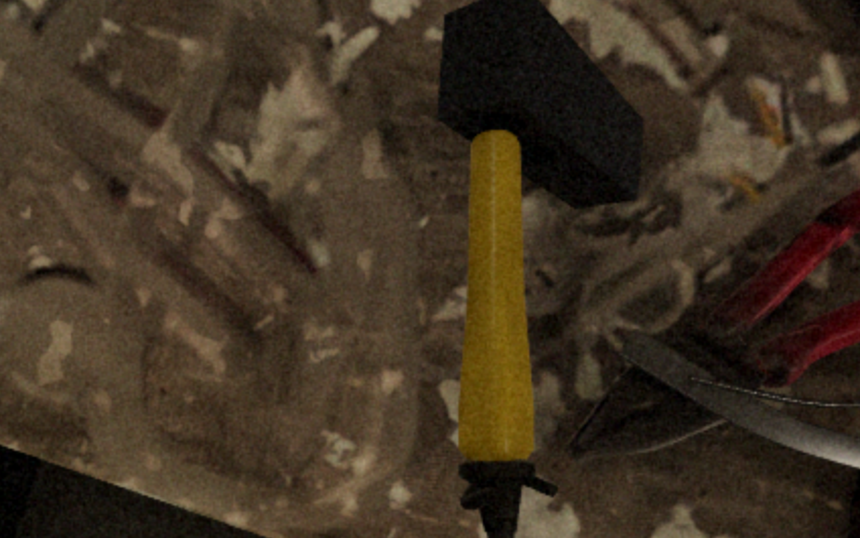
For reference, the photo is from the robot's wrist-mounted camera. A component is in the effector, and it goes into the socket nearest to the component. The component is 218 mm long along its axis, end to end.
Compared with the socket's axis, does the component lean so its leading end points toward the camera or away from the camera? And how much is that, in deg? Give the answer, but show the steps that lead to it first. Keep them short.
If it were straight, the component would be seen about 68° from end-on
It's seen about 66° from end-on
Its tail end leans 68 - 66 = 2° toward the camera, so its leading end points away from the camera
So: away, 2 degrees

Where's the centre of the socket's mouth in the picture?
[496, 125]

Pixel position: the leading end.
[495, 139]

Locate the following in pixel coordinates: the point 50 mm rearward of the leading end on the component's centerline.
[496, 306]

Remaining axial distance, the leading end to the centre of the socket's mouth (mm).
4.1 mm

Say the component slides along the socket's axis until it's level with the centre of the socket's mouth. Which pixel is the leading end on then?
[496, 125]
